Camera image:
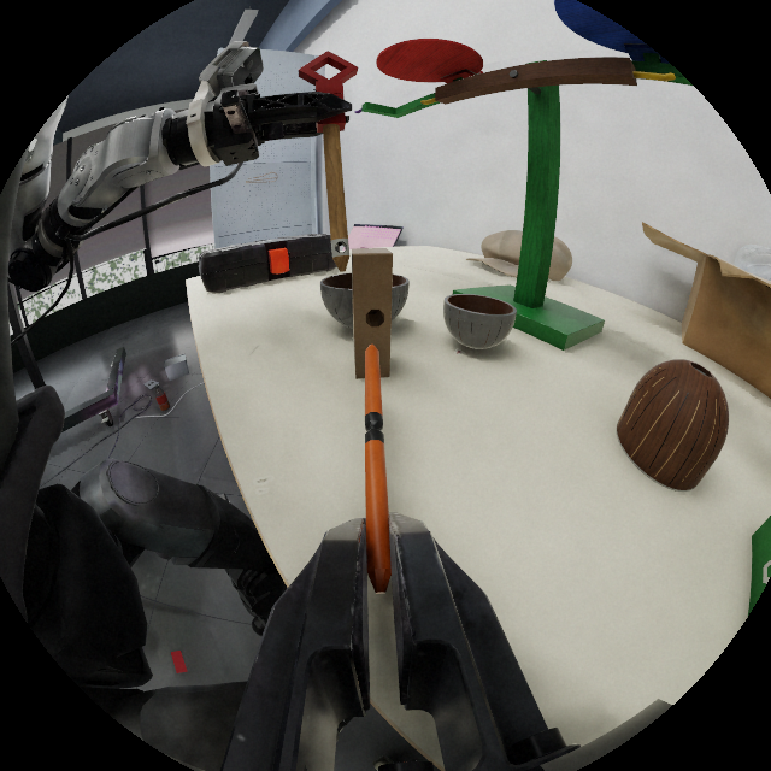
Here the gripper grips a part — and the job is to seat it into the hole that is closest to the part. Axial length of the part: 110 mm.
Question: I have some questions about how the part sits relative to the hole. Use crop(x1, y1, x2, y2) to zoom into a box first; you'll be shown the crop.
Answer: crop(300, 270, 430, 400)
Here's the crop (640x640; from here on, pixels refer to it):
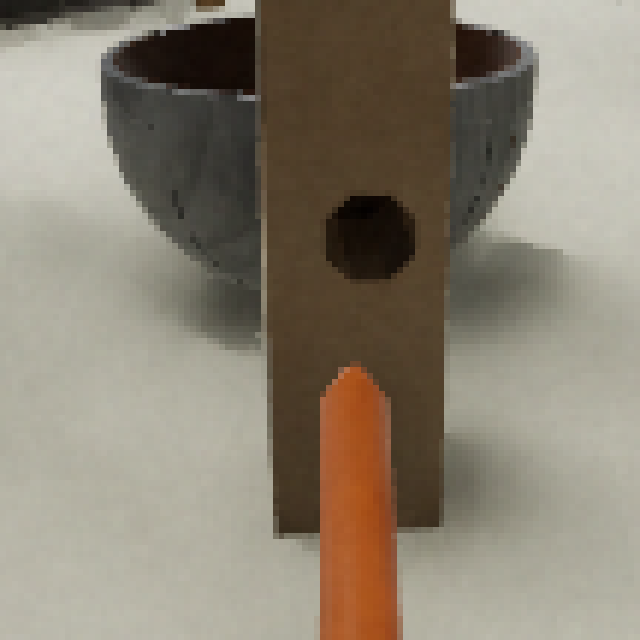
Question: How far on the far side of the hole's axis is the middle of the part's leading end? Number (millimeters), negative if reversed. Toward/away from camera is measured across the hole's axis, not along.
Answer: +4.1
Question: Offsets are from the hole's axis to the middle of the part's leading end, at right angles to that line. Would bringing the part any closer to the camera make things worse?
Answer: No
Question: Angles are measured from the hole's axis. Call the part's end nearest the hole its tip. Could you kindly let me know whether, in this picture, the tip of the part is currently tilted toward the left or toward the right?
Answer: The tip is tilted toward the right.
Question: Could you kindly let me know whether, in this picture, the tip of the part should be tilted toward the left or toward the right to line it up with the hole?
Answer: The tip should be tilted toward the left.
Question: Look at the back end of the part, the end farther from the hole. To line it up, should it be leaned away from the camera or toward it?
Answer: Toward it
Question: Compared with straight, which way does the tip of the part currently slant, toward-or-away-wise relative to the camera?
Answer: Toward the camera
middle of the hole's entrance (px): (370, 238)
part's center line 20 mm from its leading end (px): (356, 497)
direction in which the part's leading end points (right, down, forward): [-0.05, -0.65, 0.76]
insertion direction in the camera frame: [-0.12, -0.53, 0.84]
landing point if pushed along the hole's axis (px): (334, 281)
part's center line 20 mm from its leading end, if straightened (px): (372, 470)
